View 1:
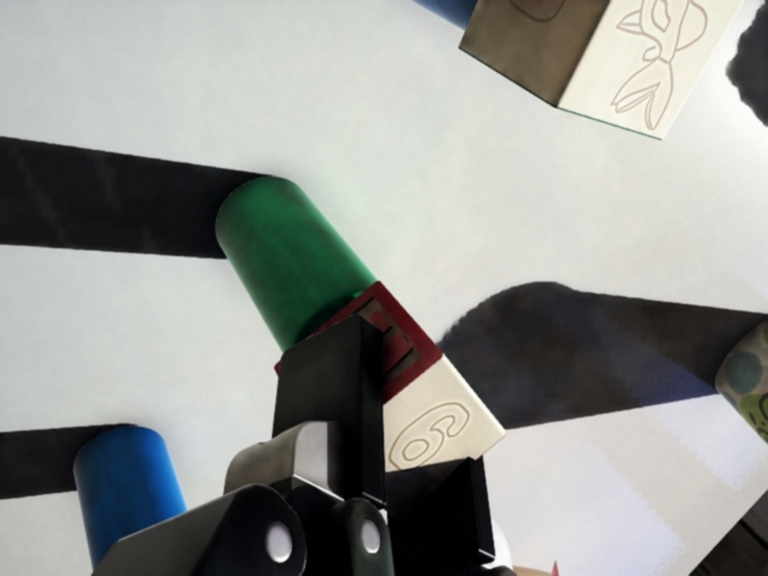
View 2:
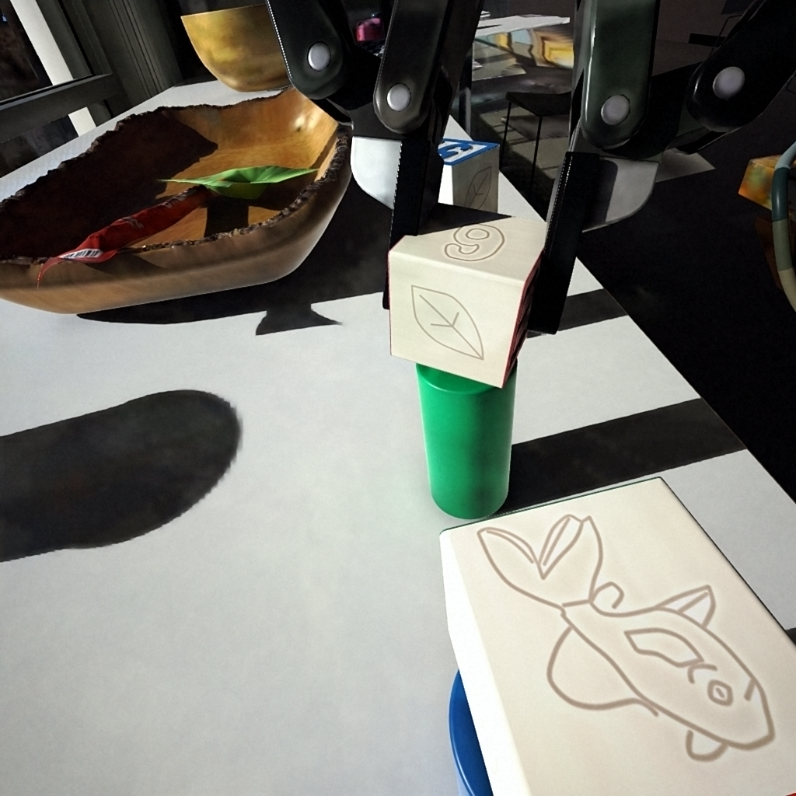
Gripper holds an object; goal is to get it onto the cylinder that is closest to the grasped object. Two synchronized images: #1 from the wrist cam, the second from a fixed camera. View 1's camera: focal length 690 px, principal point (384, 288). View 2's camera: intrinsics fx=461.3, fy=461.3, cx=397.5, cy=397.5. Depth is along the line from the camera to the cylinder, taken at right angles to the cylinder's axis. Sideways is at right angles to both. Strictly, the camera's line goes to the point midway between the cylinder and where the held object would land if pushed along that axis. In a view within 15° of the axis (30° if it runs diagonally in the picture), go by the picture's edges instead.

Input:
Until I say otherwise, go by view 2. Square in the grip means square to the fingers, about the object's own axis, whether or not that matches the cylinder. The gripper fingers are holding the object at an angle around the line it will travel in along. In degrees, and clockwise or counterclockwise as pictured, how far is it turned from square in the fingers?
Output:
10 degrees, clockwise

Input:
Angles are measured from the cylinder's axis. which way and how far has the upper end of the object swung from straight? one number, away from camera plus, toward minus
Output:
-4°

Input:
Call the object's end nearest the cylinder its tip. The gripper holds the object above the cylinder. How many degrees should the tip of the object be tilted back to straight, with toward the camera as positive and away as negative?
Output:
+4°

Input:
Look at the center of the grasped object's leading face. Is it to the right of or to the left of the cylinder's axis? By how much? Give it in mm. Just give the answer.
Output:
0.5 mm left

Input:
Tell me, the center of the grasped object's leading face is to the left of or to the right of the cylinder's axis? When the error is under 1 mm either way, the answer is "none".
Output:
none

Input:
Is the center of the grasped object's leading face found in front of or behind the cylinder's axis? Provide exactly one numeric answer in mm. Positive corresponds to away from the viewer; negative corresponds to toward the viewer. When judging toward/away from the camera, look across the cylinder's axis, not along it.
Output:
0.2

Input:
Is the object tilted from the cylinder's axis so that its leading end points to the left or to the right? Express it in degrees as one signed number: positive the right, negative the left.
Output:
-6

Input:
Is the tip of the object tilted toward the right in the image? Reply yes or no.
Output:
no
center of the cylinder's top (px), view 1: (349, 342)
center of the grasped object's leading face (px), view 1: (361, 359)
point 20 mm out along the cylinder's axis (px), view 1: (387, 399)
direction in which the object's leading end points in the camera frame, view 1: [-0.40, -0.47, 0.78]
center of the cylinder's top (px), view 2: (466, 358)
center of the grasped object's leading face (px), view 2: (463, 340)
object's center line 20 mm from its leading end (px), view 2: (471, 275)
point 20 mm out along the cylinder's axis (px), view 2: (465, 295)
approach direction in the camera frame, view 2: [0.11, 0.74, 0.66]
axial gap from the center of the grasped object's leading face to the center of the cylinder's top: 6.2 mm
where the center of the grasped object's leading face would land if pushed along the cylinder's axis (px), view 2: (464, 358)
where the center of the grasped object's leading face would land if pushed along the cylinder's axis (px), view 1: (350, 343)
